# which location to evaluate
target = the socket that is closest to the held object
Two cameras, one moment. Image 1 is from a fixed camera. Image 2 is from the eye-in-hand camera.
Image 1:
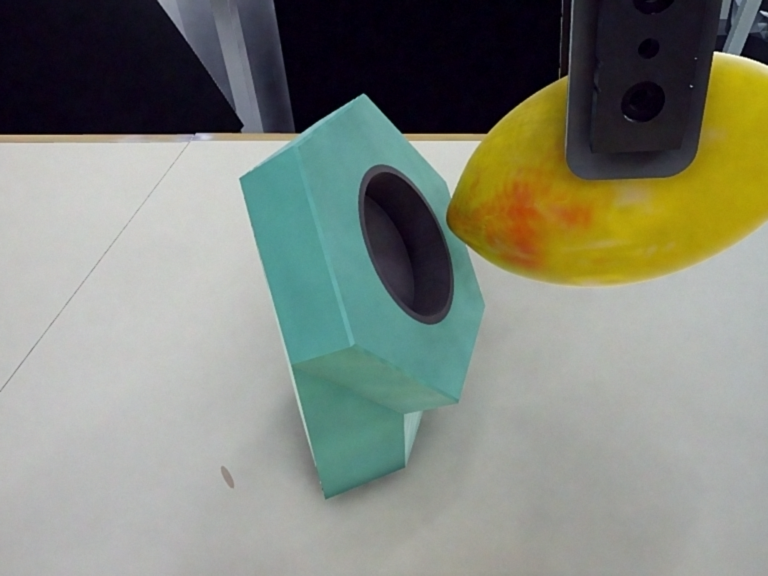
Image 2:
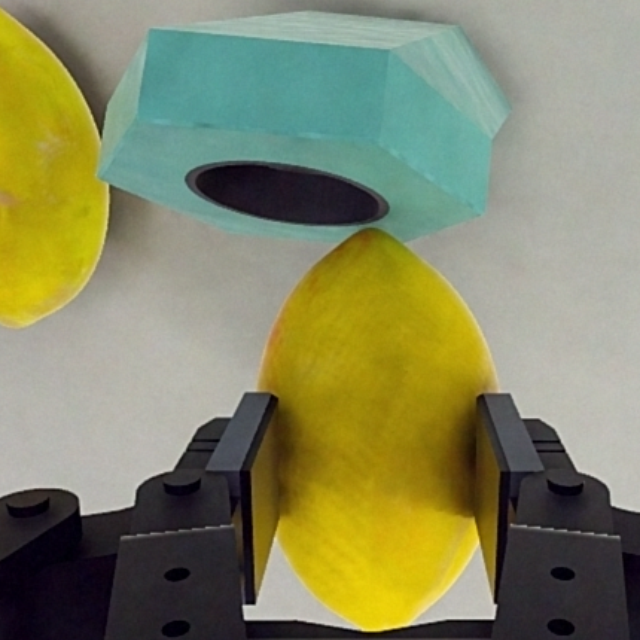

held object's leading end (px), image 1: (446,222)
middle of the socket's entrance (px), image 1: (411,243)
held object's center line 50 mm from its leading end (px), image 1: (659,165)
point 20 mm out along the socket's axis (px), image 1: (489,211)
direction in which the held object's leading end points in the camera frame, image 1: [-0.91, 0.21, 0.34]
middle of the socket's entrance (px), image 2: (288,197)
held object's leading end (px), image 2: (370,227)
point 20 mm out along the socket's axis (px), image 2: (276,297)
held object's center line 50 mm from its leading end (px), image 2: (378,477)
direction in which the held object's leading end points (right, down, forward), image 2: [-0.03, -1.00, -0.02]
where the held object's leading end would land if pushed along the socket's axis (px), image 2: (372,211)
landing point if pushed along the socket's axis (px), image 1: (435,227)
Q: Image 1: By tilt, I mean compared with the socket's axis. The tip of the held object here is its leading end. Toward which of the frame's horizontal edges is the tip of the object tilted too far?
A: Toward the top edge
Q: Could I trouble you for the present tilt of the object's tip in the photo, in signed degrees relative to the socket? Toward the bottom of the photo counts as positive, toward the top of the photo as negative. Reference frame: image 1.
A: -7°
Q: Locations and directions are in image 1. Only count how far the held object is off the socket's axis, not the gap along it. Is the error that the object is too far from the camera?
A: Yes
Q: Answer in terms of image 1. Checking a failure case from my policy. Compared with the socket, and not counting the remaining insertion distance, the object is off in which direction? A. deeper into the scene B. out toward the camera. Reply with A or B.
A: A
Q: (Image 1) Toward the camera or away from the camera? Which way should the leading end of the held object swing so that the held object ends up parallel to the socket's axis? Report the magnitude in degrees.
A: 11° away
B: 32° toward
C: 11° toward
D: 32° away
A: A
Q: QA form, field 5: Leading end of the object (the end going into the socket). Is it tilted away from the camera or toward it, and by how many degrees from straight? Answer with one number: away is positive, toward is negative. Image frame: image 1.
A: -11°
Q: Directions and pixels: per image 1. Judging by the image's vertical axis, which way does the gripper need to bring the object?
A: Down
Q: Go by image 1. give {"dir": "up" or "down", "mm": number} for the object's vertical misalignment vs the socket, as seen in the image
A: {"dir": "up", "mm": 1.4}
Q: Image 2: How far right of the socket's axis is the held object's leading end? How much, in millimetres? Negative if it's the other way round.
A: 16.5
